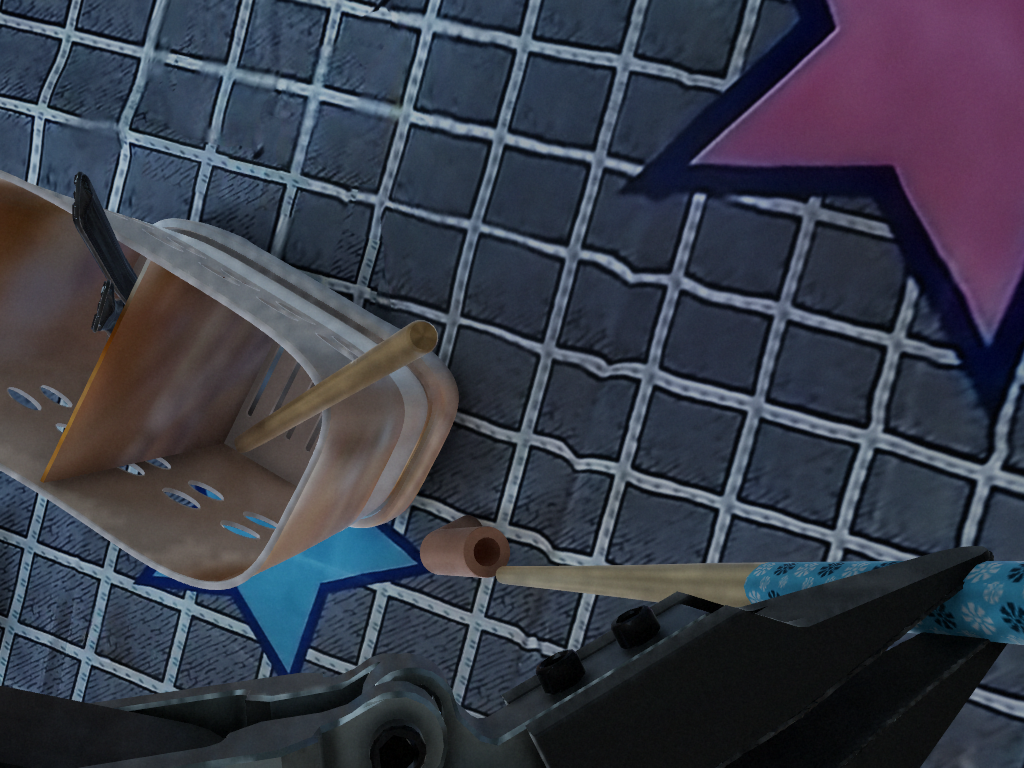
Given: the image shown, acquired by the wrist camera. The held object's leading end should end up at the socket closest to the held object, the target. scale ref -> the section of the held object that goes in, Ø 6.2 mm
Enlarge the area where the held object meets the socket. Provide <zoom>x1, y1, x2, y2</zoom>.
<zoom>440, 500, 560, 620</zoom>
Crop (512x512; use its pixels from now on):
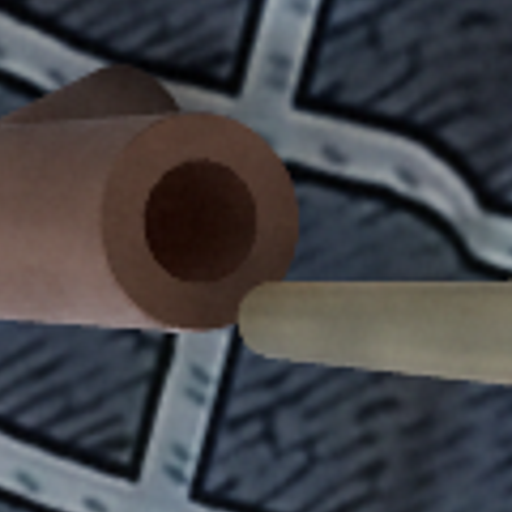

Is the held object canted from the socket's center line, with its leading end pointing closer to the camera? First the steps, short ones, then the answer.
If it were straight, the held object would be seen about 23° from end-on
It's seen about 16° from end-on
Its rear end leans 23 - 16 = 7° closer to the camera, so its leading end points farther from the camera
Final answer: No

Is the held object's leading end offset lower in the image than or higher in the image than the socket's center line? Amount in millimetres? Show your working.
Leading end at [269, 319], socket at [200, 221]
Gap along the axis ≈ 2.8 mm
Pushed straight in, it lands at [255, 319]
Its miss has a component of 95.8 px down in the image
Scale that way ≈ 13.0 px/mm
Offset = 95.8 / 13.0 = 7.4 mm
Final answer: 7.4 mm lower

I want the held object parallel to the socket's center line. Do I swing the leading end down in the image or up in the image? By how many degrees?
0°

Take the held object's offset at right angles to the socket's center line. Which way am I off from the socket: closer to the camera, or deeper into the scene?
Deeper into the scene.

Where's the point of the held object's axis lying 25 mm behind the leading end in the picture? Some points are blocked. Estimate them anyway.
[367, 324]

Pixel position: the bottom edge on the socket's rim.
[198, 284]

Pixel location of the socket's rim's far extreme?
[258, 223]

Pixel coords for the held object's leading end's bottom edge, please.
[268, 358]

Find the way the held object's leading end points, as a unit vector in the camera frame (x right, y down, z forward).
[-0.29, 0.18, 0.94]
